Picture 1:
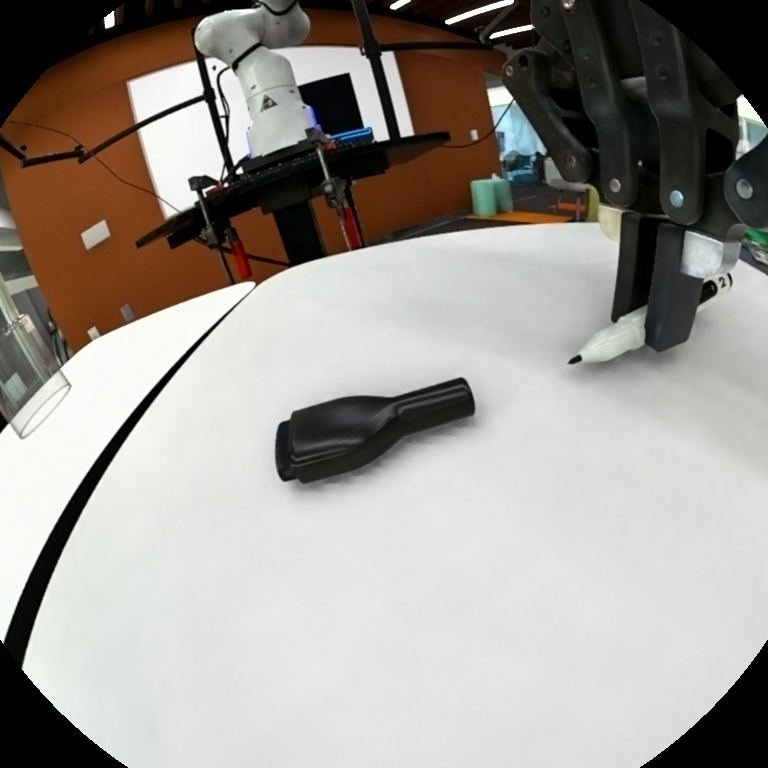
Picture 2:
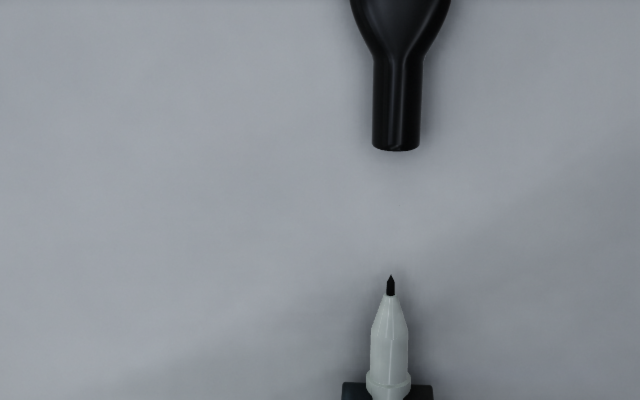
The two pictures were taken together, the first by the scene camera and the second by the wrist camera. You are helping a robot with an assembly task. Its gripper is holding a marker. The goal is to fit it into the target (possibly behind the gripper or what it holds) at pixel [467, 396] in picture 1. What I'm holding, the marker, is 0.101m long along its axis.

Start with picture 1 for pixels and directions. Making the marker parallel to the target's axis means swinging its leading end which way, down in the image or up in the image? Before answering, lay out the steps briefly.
Leading end at (566, 364)
50 mm back along its center line: (669, 311)
If it were straight, that would be at (666, 327)
The difference has a component of 14.4 px up in the image
At about 2.93 px/mm, that's 14.4 / 2.93 = 4.9 mm
Its tail end leans asin(4.9 / 50) = 6° that way, so its leading end points down in the image
=> up
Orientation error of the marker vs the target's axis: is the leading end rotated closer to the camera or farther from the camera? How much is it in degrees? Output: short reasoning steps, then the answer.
Leading end at (566, 364)
50 mm back along its center line: (669, 311)
If it were straight, that would be at (666, 327)
The difference has a component of 8.7 px closer to the camera
At about 2.06 px/mm, that's 8.7 / 2.06 = 4.2 mm
Its tail end leans asin(4.2 / 50) = 5° that way, so its leading end points farther from the camera
=> 5 degrees farther
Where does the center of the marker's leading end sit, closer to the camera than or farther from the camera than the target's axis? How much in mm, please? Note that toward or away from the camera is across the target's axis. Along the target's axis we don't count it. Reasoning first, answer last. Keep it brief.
Picture 1: leading end at (566, 364), target at (467, 396)
Picture 2: leading end at (390, 273), target at (395, 144)
Let g be the gap along the axis, d the offset away from picture 1's camera, and s the offset downward in picture 1
s ≈ 0.2 mm
In picture 1 it looks 29.3 mm out along the axis: 0.96 g - 0.27 d = 29.3
In picture 2 it looks -0.2 mm across the axis (right is positive): 0.73 d - 0.69 s = -0.2
Solving: g = 30.5 mm, d = -0.1 mm
=> 0.1 mm closer
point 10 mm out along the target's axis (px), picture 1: (503, 384)
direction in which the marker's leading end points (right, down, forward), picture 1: [-0.92, 0.38, 0.04]
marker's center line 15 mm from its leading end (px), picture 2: (389, 334)
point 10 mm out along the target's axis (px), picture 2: (394, 189)
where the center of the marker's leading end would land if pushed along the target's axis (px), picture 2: (394, 144)
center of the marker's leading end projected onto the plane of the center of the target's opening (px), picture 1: (468, 396)
